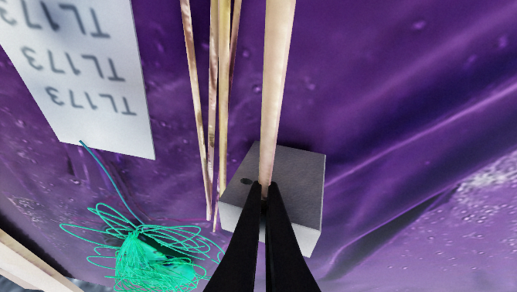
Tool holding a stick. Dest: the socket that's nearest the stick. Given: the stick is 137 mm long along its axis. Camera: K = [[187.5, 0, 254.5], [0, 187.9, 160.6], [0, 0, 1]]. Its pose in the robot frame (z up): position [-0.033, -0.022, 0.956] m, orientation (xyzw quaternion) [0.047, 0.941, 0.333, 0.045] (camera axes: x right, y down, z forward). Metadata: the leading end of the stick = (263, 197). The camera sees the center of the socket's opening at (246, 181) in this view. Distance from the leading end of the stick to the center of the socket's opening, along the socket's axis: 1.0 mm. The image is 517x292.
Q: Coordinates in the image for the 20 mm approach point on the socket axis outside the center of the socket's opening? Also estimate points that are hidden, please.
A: (246, 149)

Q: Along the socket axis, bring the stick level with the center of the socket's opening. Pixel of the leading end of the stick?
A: (263, 198)

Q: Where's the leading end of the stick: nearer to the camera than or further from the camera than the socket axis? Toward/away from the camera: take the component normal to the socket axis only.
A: Nearer

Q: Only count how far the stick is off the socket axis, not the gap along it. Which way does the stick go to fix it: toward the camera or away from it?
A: Away from the camera, 10.9 mm.

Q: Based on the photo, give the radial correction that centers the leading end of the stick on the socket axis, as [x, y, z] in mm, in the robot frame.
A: [8.7, -1.2, -10.6]

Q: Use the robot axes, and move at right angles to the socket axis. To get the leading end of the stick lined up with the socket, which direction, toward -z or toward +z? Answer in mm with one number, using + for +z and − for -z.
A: -10.6

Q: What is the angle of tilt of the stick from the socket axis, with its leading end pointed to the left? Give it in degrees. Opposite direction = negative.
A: -1

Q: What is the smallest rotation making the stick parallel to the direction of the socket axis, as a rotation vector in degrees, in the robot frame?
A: [19, -3, -1]

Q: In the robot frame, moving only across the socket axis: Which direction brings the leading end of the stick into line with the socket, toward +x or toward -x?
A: +x

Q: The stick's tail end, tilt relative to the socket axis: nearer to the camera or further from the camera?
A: Nearer

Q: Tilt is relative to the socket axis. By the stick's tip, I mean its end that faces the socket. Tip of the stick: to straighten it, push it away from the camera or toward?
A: Toward

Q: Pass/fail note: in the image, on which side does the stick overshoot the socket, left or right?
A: Right

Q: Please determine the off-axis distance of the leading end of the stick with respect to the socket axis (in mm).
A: 13.7 mm
